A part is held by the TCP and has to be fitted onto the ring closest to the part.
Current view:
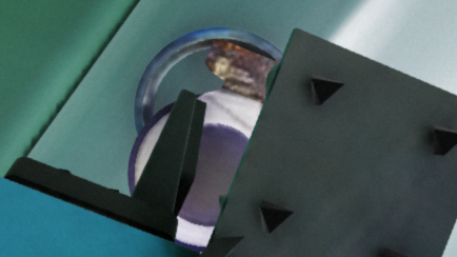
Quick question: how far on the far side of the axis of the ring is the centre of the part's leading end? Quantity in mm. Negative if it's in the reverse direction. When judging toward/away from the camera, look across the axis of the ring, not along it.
+4

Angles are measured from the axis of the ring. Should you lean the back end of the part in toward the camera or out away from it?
away

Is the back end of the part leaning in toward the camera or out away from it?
toward

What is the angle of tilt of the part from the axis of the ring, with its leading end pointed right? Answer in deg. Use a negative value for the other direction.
-1

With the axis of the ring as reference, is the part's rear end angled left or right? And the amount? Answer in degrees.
Right, 1°
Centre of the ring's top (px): (220, 115)
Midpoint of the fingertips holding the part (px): (232, 155)
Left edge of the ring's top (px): (133, 123)
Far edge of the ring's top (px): (226, 194)
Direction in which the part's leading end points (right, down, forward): [-0.02, -0.22, 0.98]
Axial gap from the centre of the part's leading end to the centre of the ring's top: 16 mm
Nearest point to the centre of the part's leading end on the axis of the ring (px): (221, 135)
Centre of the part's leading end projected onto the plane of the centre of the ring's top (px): (218, 129)
